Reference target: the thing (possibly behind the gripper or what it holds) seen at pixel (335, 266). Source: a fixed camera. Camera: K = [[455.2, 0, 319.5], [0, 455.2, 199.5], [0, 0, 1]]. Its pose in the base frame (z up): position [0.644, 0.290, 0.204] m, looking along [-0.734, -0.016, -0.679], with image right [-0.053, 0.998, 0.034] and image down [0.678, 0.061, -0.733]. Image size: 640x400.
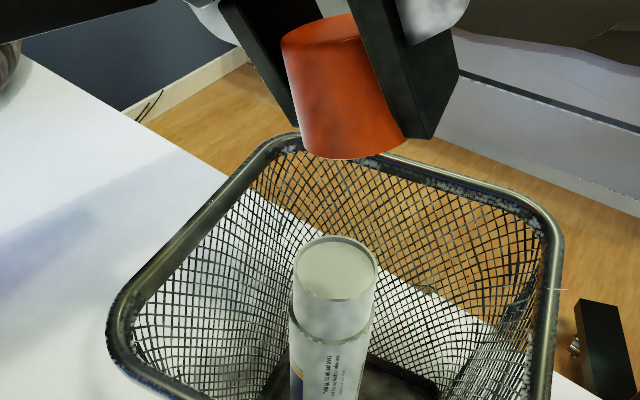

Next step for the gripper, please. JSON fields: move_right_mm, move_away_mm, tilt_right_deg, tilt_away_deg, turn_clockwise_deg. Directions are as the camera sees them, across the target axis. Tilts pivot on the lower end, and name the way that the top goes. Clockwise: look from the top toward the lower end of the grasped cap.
{"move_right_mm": -2.6, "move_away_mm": -10.3, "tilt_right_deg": 15, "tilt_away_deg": -10, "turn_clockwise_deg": 0}
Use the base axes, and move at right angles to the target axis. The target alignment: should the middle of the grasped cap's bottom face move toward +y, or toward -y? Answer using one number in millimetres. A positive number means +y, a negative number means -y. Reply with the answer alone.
-3.2
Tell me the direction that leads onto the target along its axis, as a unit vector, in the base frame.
[0.00, 0.00, -1.00]
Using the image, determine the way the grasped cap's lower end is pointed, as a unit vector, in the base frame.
[0.18, 0.24, -0.95]
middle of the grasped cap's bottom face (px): (359, 132)
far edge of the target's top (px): (338, 235)
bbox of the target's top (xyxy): [293, 235, 378, 301]
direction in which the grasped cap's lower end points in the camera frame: [0.20, 0.83, 0.51]
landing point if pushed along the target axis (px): (347, 240)
